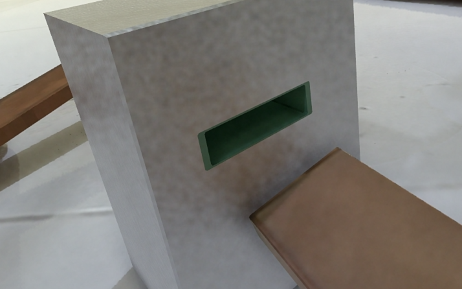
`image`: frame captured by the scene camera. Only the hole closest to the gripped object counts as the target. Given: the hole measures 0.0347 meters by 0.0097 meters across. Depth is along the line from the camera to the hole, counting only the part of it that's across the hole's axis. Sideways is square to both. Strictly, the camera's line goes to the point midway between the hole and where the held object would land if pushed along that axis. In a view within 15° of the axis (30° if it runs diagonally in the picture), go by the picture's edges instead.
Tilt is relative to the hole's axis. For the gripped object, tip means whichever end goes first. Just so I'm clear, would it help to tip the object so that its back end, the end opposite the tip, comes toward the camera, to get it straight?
No
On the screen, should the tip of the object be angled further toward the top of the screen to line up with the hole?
No
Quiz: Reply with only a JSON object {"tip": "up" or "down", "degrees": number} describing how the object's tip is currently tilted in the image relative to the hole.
{"tip": "up", "degrees": 7}
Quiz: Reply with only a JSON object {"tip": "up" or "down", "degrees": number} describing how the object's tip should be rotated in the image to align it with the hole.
{"tip": "down", "degrees": 7}
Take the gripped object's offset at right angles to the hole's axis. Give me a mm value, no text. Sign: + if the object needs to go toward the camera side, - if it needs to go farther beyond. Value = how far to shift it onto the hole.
21.6
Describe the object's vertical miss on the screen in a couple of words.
Too far down
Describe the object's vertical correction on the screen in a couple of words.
Move it up
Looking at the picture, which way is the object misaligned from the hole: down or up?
Down
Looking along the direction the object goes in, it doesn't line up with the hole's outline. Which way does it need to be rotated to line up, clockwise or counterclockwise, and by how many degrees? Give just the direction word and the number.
clockwise 14
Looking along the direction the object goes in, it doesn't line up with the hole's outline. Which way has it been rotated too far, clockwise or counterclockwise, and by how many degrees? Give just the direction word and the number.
counterclockwise 14
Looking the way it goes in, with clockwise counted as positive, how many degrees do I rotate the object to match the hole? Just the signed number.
+14
